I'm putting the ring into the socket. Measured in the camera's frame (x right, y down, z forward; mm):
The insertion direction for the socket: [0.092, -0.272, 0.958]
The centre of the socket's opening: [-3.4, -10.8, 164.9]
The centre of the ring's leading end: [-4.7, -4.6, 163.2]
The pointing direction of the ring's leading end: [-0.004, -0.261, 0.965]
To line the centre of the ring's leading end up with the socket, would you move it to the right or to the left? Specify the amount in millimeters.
Right, 1.0 mm
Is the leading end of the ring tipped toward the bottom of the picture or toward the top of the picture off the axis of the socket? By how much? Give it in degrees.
Down, 0.7 deg
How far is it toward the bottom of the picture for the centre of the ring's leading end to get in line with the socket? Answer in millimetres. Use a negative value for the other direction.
-5.5
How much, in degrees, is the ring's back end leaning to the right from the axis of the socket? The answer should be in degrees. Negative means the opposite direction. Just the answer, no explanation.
5.5
